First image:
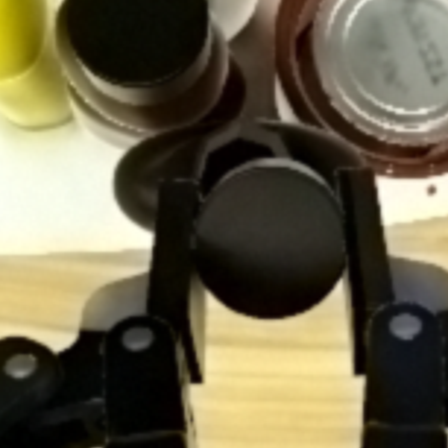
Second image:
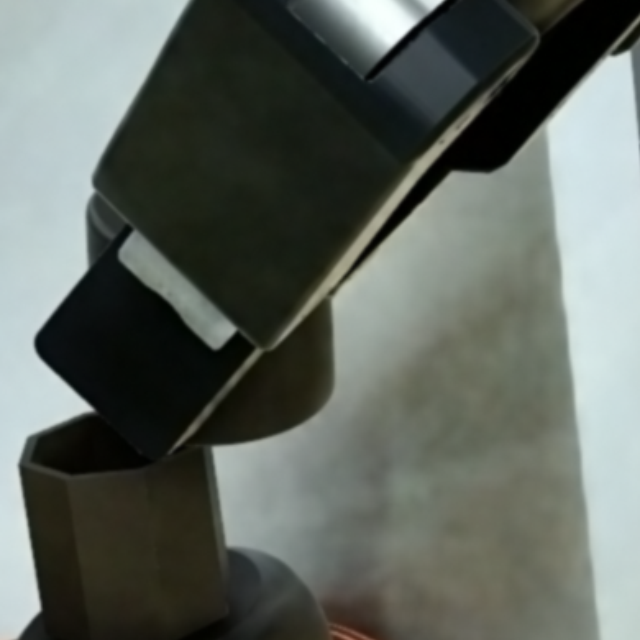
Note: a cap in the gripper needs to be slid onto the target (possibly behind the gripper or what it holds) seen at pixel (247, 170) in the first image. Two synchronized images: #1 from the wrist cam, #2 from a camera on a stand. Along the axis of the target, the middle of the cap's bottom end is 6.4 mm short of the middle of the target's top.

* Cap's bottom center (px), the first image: (271, 226)
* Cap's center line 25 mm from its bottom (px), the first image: (270, 241)
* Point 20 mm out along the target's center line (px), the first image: (251, 159)
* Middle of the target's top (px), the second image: (113, 440)
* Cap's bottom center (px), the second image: (214, 387)
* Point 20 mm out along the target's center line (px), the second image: (90, 292)
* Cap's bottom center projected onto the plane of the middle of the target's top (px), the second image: (221, 435)
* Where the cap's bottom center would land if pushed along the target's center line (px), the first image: (269, 227)

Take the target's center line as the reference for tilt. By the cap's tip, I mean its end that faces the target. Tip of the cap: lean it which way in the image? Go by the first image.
Left

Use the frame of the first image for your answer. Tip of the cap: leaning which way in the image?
Right

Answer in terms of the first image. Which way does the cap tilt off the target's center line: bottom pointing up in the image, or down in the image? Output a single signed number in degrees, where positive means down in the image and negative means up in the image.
-9

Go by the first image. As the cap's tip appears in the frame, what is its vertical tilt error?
Tip tilted up

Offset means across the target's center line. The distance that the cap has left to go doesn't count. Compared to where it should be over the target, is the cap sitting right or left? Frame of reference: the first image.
right

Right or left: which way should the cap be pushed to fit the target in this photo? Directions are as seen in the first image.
It should be pushed to the left.

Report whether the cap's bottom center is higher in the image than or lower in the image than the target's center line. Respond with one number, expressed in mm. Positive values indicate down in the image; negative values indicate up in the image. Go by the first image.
13

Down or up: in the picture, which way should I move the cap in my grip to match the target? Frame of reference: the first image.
up

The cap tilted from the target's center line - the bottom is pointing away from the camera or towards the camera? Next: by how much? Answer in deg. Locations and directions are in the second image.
Away, 9°

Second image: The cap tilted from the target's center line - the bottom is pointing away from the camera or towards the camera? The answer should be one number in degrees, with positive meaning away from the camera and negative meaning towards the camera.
9
